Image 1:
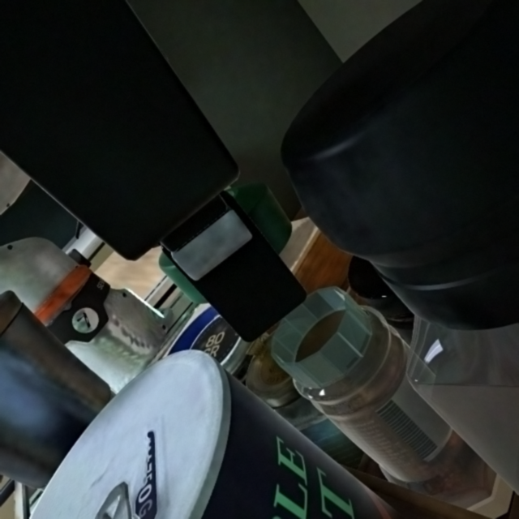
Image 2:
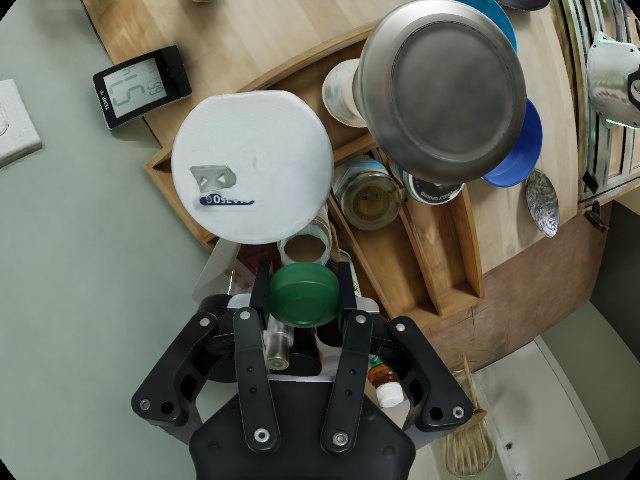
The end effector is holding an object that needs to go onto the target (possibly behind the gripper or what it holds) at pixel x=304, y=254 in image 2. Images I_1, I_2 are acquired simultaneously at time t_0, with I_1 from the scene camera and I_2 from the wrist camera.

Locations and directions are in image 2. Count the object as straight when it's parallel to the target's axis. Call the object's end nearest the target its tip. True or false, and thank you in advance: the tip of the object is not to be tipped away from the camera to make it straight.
False
